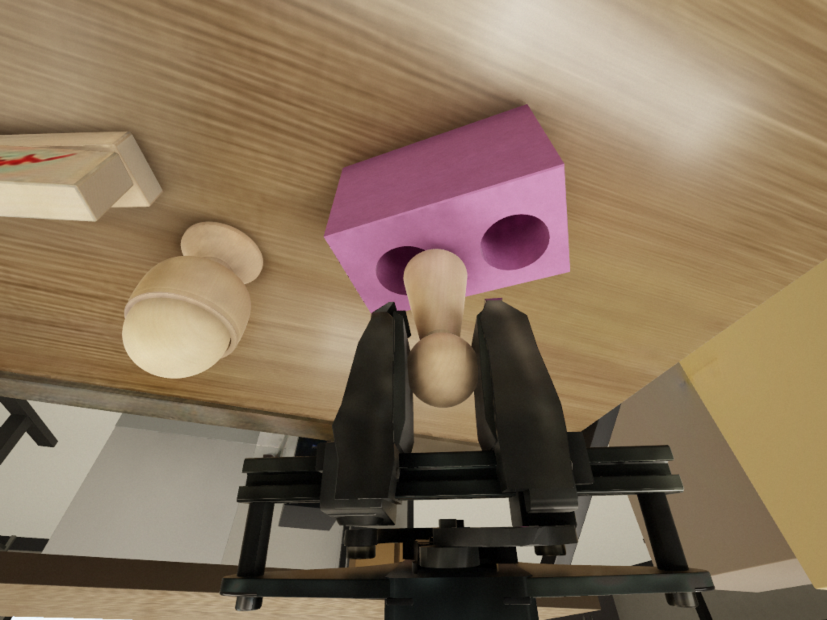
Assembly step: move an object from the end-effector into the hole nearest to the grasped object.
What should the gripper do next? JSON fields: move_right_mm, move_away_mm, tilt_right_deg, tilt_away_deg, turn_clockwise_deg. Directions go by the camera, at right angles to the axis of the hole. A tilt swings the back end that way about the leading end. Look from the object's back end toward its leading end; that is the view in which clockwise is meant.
{"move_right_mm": -10.6, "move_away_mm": 1.0, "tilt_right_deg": 0, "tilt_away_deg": 11, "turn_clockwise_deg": 0}
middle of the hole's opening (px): [407, 272]
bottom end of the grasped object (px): [435, 277]
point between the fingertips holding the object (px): [439, 320]
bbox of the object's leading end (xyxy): [403, 248, 467, 303]
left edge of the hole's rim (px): [375, 273]
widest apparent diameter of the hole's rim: 64 px
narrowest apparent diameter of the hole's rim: 49 px
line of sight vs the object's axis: 31°
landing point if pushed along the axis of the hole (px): [434, 269]
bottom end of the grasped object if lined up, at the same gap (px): [407, 280]
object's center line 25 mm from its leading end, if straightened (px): [438, 326]
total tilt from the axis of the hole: 11°
